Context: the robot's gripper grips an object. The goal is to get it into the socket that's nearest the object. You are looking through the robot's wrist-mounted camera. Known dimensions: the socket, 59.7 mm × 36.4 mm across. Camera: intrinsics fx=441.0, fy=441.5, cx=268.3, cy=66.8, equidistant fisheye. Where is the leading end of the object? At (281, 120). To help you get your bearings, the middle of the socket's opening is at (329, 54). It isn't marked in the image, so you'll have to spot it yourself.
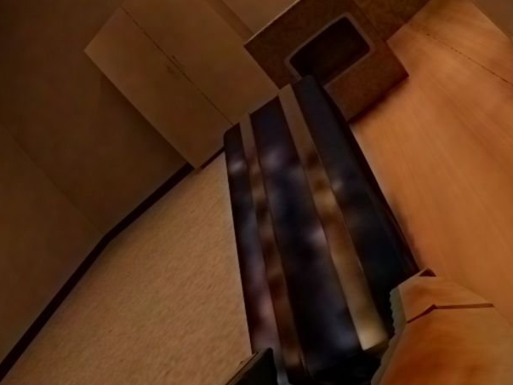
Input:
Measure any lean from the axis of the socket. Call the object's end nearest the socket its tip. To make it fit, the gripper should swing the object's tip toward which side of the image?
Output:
Right
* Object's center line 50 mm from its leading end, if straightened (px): (265, 164)
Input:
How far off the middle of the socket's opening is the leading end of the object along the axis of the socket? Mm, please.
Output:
Can't tell exactly when looking along the axis: probably 128 to 165 mm. A look from the side would help.
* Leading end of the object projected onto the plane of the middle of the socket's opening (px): (303, 59)
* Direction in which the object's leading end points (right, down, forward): [-0.15, -0.45, 0.88]
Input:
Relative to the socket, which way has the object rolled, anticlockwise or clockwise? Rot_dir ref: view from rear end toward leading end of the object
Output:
Clockwise
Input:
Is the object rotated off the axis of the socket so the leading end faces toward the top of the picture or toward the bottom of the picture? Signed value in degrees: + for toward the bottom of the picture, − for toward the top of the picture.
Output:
-13
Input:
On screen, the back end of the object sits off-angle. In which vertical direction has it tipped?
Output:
Down
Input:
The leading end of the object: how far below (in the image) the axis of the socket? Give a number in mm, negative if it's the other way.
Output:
5
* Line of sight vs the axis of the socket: 13°
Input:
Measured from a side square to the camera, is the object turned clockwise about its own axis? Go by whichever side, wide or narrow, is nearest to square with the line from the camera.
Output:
No
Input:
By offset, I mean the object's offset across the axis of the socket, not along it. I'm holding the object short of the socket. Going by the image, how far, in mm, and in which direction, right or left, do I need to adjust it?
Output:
21 mm, right
